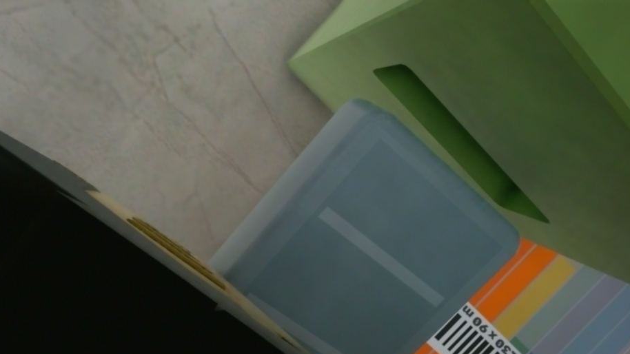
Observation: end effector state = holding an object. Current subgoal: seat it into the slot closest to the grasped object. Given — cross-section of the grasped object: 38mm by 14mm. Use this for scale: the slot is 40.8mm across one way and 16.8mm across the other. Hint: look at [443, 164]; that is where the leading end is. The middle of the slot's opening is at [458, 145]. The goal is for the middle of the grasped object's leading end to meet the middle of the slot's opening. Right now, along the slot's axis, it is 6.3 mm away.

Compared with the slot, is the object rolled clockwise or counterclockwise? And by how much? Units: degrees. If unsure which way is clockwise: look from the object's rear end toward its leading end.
clockwise, 5°
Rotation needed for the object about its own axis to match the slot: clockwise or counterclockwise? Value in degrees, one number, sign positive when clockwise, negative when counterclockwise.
-5
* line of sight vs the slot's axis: 74°
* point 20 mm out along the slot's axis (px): [385, 223]
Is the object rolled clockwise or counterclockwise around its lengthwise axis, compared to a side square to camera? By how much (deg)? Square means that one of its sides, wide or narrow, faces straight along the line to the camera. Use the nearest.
clockwise, 30°
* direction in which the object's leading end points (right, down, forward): [0.64, -0.74, -0.19]
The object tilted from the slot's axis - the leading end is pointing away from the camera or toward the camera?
toward
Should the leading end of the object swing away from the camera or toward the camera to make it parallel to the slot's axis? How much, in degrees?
away, 9°
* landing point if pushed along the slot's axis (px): [469, 137]
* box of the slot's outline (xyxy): [370, 62, 554, 226]
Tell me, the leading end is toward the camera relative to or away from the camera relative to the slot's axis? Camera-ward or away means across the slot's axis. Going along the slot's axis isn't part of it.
toward
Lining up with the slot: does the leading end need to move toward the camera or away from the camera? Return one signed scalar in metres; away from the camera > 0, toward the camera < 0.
0.0074
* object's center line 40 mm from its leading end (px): [292, 325]
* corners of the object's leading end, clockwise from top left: [357, 91], [384, 104], [530, 239], [487, 209]
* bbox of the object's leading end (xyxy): [357, 91, 530, 239]
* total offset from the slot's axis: 0.0074 m
